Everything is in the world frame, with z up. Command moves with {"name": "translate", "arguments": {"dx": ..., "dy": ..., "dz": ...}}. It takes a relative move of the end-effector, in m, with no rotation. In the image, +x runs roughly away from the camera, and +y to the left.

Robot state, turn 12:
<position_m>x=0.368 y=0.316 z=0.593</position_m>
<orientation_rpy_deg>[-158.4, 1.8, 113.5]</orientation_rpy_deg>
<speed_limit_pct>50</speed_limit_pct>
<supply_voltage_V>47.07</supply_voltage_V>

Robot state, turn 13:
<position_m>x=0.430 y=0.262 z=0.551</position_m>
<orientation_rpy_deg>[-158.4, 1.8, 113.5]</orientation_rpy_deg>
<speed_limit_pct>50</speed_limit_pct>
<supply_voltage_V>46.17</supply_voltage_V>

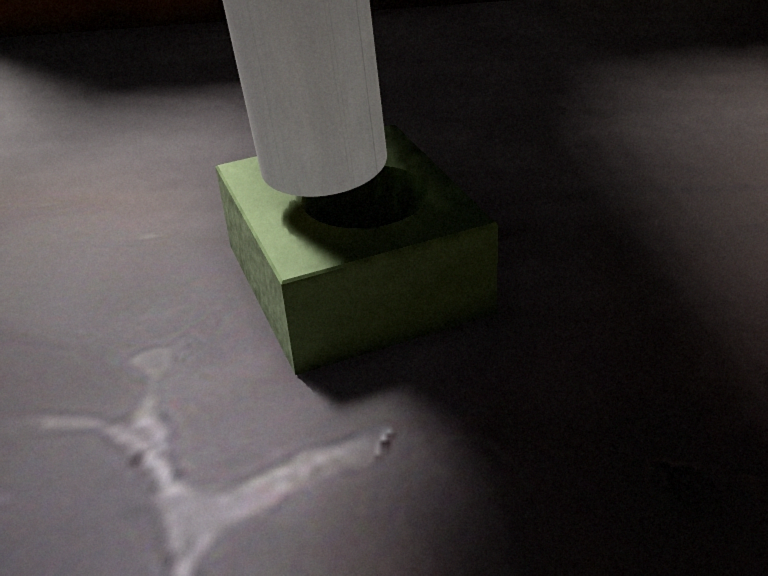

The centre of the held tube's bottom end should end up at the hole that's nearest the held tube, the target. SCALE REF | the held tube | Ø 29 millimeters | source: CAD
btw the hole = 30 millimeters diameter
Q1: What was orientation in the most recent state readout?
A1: [-158.4, 1.8, 113.5]
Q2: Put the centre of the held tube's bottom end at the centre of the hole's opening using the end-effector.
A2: {"name": "translate", "arguments": {"dx": 0.001, "dy": -0.009, "dz": -0.011}}
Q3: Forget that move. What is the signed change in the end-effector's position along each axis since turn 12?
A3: x=0.062 y=-0.054 z=-0.042
